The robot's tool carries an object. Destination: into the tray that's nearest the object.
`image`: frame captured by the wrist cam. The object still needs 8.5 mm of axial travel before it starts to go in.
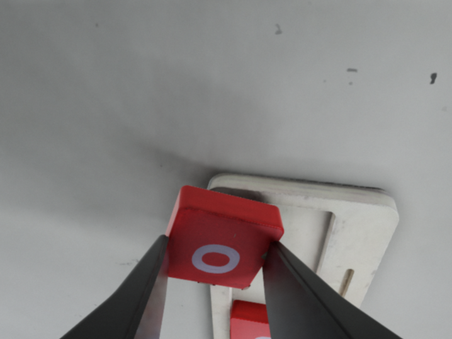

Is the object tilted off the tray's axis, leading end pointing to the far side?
Yes

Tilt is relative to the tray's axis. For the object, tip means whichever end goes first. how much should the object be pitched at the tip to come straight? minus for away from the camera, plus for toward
+2°

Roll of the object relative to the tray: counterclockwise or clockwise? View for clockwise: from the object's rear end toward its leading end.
Clockwise

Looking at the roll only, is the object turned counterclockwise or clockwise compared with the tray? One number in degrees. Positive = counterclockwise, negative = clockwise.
-20

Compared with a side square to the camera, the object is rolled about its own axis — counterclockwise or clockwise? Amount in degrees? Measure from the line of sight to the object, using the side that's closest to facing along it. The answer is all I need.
Clockwise, 19°

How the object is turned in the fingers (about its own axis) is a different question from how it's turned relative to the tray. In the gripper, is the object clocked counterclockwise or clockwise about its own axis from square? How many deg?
Clockwise, 13°

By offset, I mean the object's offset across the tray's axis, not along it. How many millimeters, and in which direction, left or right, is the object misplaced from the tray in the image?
21.7 mm, left

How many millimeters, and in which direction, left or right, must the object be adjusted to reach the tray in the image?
21.7 mm, right

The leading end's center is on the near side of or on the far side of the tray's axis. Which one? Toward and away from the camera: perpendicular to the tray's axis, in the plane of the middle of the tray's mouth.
Near side

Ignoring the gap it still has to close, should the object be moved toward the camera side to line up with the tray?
No

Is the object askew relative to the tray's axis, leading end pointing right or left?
Left

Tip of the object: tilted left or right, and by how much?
Left by 13°

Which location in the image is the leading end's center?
[217, 230]

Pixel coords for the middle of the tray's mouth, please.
[273, 270]

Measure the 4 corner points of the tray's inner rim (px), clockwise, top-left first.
[229, 198], [337, 212], [305, 323], [229, 310]

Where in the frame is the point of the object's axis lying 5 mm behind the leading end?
[217, 242]

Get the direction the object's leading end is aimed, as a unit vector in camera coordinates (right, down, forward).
[-0.04, -0.63, 0.78]

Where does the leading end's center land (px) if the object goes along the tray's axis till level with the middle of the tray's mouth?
[222, 212]
